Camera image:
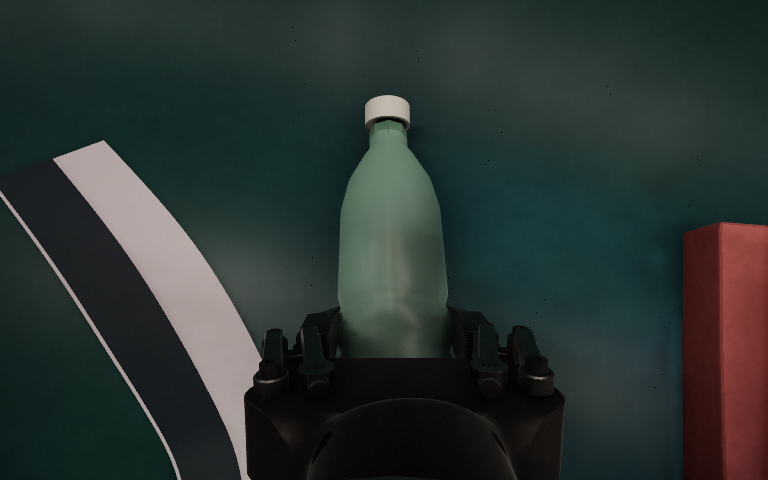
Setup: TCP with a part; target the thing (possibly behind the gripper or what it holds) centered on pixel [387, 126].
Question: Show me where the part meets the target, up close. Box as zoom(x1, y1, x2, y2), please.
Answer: zoom(290, 100, 480, 290)
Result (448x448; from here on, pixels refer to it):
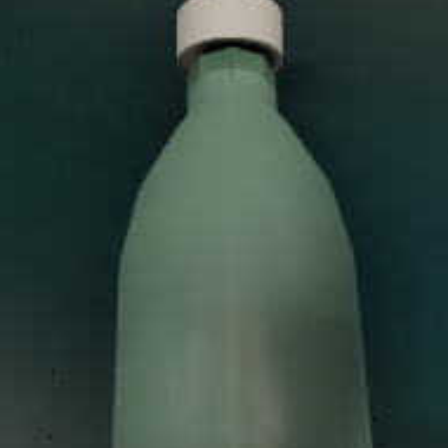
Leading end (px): (231,78)
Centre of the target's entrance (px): (230,62)
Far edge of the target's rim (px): (230,82)
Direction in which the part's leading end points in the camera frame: [-0.02, -0.89, 0.46]
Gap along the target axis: 4.7 mm
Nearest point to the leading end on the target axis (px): (230,77)
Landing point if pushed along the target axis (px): (231,62)
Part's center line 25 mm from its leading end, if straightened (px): (232,161)

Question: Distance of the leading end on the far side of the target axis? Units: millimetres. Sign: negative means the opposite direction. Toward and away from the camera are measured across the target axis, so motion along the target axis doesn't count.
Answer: 0.4

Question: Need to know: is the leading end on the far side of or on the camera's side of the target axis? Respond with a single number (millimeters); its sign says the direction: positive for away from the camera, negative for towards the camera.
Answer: 0.4

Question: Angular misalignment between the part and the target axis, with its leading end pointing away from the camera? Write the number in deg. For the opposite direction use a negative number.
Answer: 16.7

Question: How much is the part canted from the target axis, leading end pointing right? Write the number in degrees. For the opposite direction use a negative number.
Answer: -0.6
